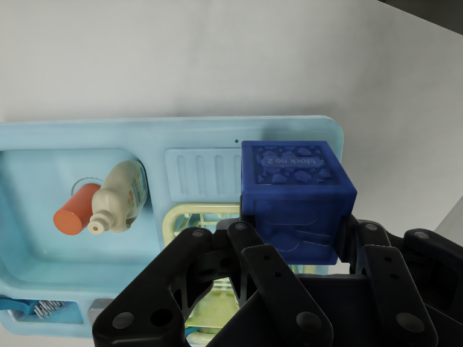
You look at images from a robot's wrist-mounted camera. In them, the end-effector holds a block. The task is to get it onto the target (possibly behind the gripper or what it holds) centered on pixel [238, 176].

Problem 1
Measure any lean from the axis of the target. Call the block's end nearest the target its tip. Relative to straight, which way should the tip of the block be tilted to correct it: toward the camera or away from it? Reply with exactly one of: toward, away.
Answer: away
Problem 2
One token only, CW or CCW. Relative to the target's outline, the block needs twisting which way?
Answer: CCW
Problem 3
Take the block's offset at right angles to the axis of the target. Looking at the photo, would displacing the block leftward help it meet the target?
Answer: Yes
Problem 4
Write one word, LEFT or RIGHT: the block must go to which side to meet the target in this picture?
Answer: LEFT
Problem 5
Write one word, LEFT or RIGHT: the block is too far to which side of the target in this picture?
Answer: RIGHT
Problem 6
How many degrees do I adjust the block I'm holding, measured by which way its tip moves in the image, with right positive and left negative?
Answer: 4°
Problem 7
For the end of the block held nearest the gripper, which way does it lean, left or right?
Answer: right
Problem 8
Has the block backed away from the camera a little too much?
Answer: No
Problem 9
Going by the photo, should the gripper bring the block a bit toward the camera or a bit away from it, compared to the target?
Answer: A bit away from the camera, 19 mm.
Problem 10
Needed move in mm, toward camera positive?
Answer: -19 mm
